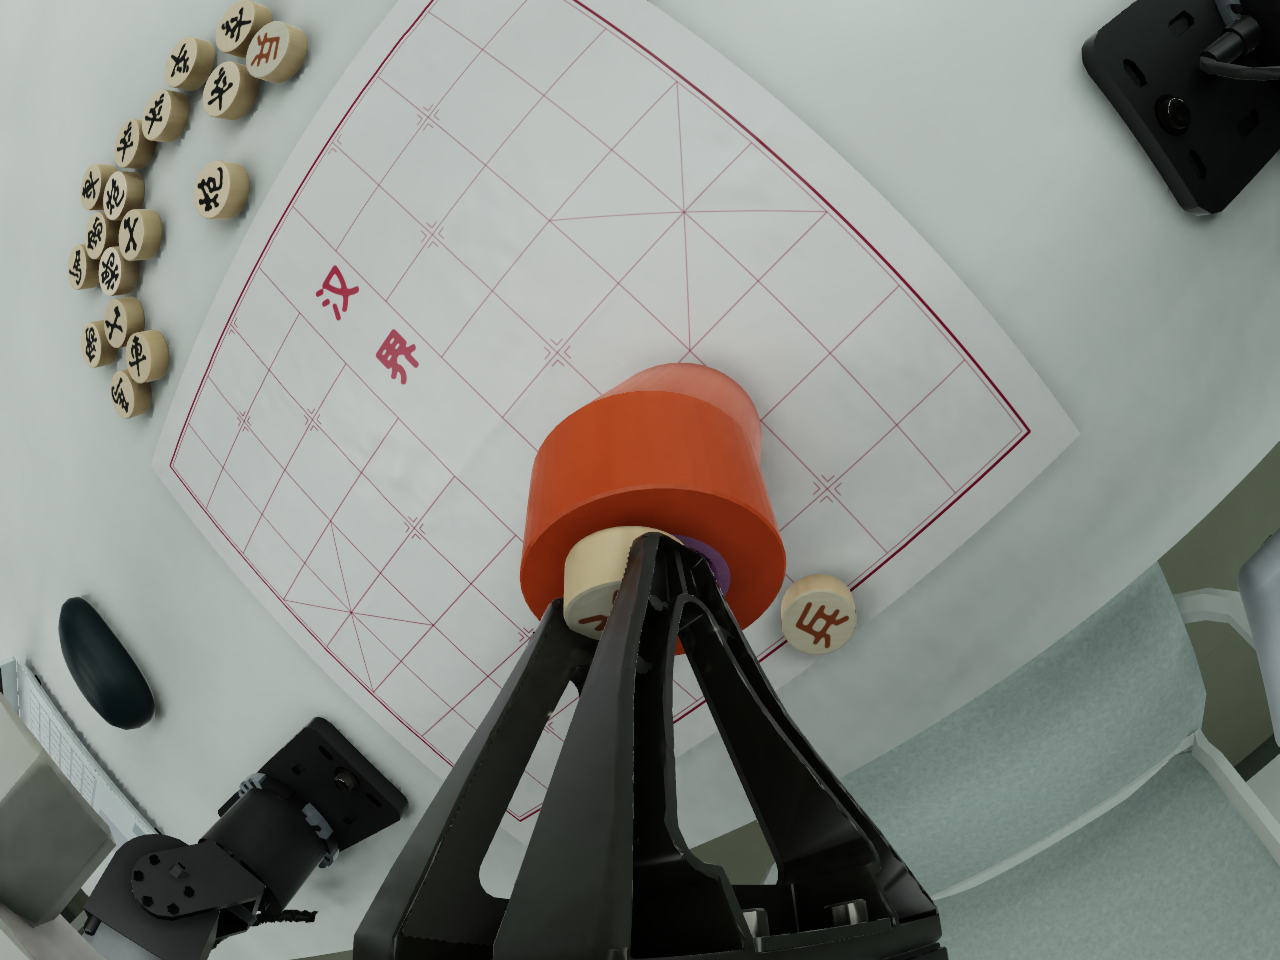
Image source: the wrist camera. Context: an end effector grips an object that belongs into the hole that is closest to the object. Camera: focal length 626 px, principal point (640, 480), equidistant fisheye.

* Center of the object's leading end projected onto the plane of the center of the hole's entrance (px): (627, 551)
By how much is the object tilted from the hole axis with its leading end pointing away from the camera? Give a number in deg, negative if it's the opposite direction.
-6
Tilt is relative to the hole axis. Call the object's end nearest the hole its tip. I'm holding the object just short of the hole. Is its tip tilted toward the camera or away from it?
Toward the camera.
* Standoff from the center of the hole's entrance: 3.2 mm
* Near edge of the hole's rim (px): (652, 542)
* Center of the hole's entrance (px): (654, 586)
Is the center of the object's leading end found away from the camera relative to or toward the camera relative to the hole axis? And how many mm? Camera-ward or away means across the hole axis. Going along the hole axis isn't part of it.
Toward, 11.8 mm
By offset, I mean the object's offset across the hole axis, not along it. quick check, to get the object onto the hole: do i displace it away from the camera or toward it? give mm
away from the camera, 11.8 mm
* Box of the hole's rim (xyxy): [589, 542, 718, 624]
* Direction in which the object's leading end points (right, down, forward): [-0.05, -0.73, 0.68]
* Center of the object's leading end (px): (628, 563)
